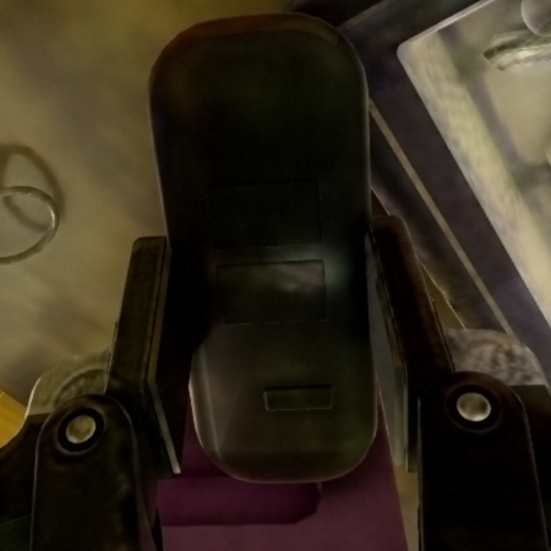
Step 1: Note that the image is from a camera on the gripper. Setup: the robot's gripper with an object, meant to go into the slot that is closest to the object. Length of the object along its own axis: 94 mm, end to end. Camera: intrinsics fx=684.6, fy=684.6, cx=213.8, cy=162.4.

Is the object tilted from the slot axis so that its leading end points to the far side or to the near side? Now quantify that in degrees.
Near side, 13°
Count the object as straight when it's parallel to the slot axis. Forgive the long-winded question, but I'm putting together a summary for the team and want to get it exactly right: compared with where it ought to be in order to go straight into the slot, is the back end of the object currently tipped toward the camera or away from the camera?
Away
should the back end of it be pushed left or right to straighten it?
left
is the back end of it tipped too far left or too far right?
right
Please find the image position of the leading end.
(289, 469)
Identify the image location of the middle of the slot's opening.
(221, 481)
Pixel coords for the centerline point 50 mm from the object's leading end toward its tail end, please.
(270, 258)
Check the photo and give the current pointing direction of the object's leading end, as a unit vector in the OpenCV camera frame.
[0.11, 0.93, 0.36]
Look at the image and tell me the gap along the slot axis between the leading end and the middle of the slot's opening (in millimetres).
2 mm
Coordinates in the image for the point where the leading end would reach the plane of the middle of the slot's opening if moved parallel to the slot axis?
(290, 476)
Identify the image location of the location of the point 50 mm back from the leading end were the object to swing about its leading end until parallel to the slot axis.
(269, 298)
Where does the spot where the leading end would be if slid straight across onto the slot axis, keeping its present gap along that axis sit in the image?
(220, 474)
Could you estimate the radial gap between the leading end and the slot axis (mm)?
15 mm
